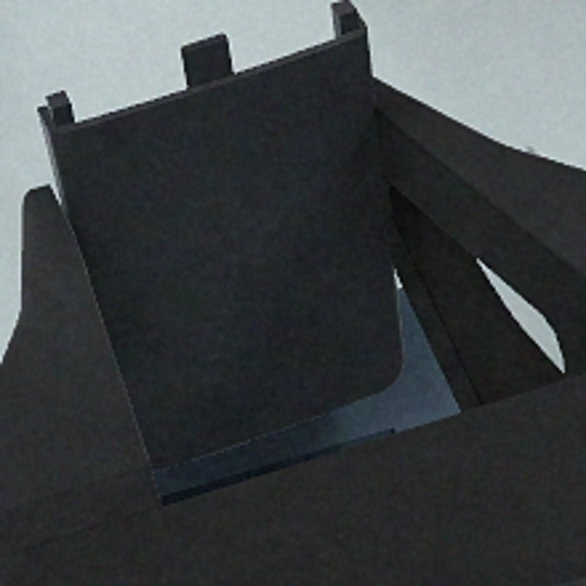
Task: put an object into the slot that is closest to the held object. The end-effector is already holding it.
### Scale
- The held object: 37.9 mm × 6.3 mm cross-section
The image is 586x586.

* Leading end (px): (268, 421)
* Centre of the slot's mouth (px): (268, 488)
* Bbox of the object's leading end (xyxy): [133, 365, 398, 475]
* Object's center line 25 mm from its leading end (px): (243, 281)
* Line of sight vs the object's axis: 43.4 deg
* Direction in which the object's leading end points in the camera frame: [0.14, 0.73, 0.67]
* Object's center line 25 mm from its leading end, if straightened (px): (274, 307)
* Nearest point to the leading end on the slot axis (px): (271, 441)
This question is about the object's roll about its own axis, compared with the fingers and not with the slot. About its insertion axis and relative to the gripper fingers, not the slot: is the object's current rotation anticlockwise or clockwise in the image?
anticlockwise
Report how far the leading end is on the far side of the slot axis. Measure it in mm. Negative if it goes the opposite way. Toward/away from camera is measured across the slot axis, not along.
3.0
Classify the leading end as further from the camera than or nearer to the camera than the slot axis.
Further
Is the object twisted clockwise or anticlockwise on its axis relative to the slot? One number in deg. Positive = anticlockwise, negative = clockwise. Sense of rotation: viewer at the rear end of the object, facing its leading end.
0.5
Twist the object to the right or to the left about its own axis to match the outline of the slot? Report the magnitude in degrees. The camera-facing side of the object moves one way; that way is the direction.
Left, 0.5 deg
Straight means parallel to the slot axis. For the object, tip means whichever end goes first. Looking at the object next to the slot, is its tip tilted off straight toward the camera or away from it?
Its tip is tilted off toward the camera.
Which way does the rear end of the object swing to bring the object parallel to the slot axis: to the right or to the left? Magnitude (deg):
Right, 9.0 deg
